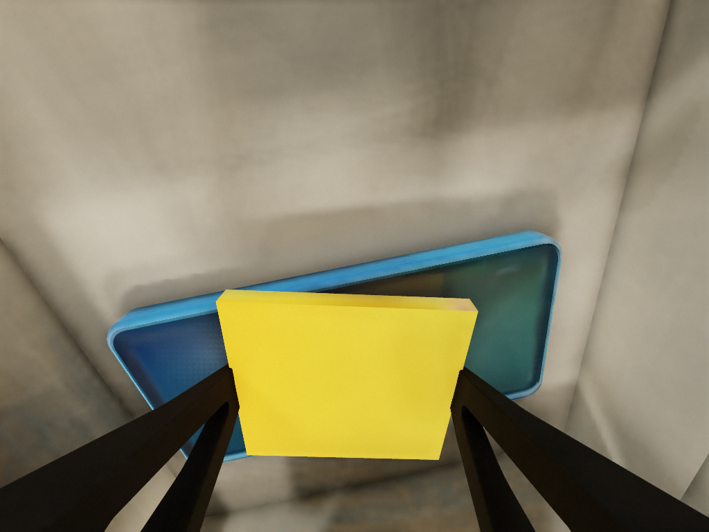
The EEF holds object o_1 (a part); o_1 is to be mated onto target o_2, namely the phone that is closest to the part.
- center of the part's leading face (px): (345, 377)
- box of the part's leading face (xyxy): [225, 289, 469, 443]
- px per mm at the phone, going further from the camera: 1.8
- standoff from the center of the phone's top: 5.6 mm
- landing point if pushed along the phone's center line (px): (344, 367)
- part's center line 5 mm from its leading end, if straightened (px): (346, 388)

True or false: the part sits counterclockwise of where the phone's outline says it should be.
False.

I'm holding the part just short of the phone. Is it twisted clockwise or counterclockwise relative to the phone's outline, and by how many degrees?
Clockwise, 11 degrees.

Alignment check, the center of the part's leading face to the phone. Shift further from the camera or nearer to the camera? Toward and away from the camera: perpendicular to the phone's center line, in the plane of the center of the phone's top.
further
